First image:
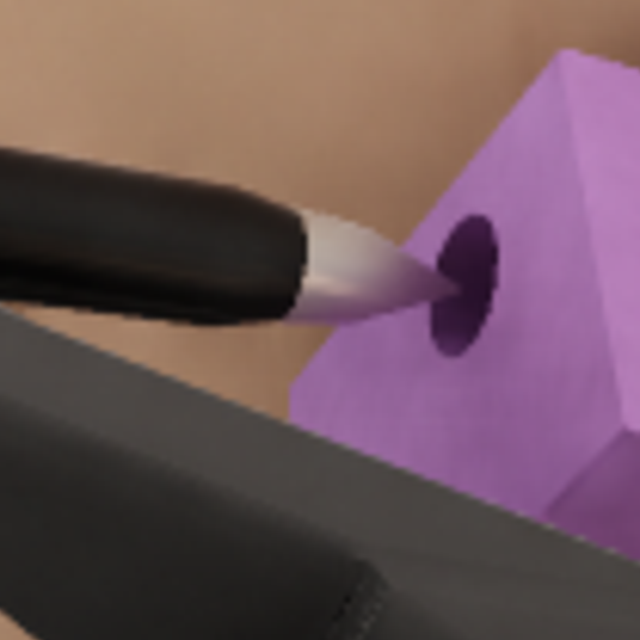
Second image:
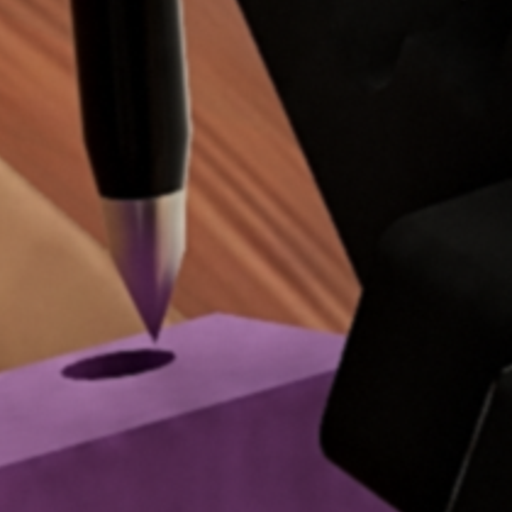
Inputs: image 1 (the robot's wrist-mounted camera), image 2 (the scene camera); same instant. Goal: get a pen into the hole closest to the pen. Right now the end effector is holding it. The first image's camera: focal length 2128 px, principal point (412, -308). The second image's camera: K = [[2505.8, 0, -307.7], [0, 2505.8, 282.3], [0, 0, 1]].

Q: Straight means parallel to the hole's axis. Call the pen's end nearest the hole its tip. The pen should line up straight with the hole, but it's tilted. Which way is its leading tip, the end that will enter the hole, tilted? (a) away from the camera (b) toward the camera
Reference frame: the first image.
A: a
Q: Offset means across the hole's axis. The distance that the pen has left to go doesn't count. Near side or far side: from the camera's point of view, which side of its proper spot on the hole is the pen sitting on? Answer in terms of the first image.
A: Near side
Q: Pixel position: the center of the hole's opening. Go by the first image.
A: (462, 284)
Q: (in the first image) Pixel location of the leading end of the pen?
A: (464, 290)
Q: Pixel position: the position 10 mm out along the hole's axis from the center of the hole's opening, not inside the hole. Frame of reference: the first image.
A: (342, 255)
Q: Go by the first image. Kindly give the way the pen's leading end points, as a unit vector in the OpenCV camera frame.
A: [0.87, 0.25, 0.44]
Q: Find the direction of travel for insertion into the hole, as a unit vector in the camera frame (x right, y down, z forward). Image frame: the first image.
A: [0.88, 0.31, 0.35]
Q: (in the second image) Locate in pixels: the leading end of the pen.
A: (155, 344)
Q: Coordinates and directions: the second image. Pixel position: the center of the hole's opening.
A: (118, 364)
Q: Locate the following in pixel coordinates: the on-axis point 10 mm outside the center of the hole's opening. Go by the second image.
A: (101, 260)
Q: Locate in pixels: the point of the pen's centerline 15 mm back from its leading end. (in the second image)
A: (141, 188)
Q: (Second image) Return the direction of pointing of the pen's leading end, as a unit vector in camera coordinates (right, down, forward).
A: [0.13, 0.96, 0.26]
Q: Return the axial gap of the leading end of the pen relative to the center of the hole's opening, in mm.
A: 1.6
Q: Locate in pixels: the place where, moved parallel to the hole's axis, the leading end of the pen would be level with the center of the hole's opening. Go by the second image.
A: (157, 360)
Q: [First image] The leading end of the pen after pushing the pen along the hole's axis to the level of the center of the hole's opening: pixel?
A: (483, 295)
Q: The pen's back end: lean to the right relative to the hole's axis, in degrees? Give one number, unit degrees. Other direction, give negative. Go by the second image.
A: +4
